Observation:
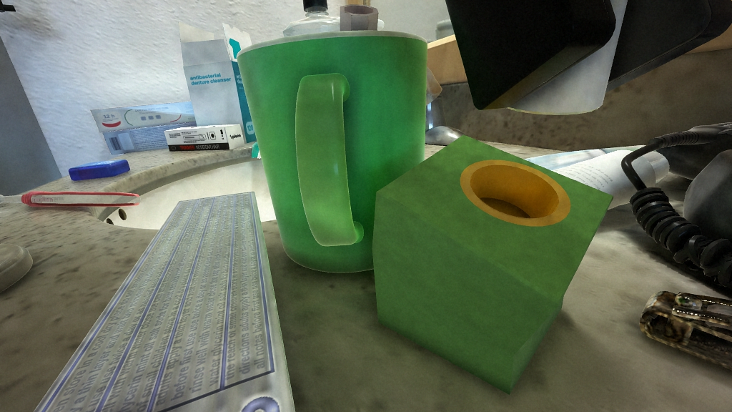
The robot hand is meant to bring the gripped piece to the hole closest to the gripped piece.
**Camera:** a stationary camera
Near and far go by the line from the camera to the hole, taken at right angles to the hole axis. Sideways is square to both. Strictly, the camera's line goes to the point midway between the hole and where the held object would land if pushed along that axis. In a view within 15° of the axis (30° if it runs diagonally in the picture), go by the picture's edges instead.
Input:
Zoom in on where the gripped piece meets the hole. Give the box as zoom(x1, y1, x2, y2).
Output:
zoom(370, 30, 610, 270)
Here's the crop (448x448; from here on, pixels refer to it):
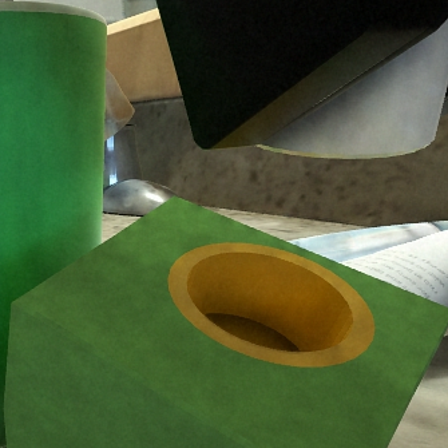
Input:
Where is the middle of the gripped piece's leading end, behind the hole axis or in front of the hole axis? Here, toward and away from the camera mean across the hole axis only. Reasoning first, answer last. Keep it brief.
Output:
Leading end at [329, 137], hole at [267, 296]
Gap along the axis ≈ 22.6 mm
Pushed straight in, it lands at [253, 306]
Its miss has a component of 14.2 px toward the viewer
Scale that way ≈ 4.32 px/mm
Offset = 14.2 / 4.32 = 3.3 mm
Answer: in front
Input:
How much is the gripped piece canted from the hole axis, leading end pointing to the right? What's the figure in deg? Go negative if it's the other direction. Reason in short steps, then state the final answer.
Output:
Leading end at [329, 137]
10 mm back along its center line: [356, 27]
If it were straight, that would be at [378, 30]
The difference has a component of 22.2 px to the left
At about 12.07 px/mm, that's 22.2 / 12.07 = 1.8 mm
Its rear end leans asin(1.8 / 10) = 10° that way, so its leading end points to the right
Answer: 10
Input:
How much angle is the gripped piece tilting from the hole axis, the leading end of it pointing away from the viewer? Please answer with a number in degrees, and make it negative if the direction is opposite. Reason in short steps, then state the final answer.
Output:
If it were straight, the gripped piece would be seen about 71° from end-on
It's seen about 78° from end-on
Its rear end leans 78 - 71 = 7° away from the viewer, so its leading end points toward the viewer
Answer: -7
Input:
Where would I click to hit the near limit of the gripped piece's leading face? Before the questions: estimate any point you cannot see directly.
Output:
[316, 159]
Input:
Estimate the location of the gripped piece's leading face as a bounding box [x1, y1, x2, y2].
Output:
[239, 120, 432, 160]
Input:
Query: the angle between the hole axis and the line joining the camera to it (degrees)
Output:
57
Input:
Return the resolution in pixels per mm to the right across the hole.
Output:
8.2
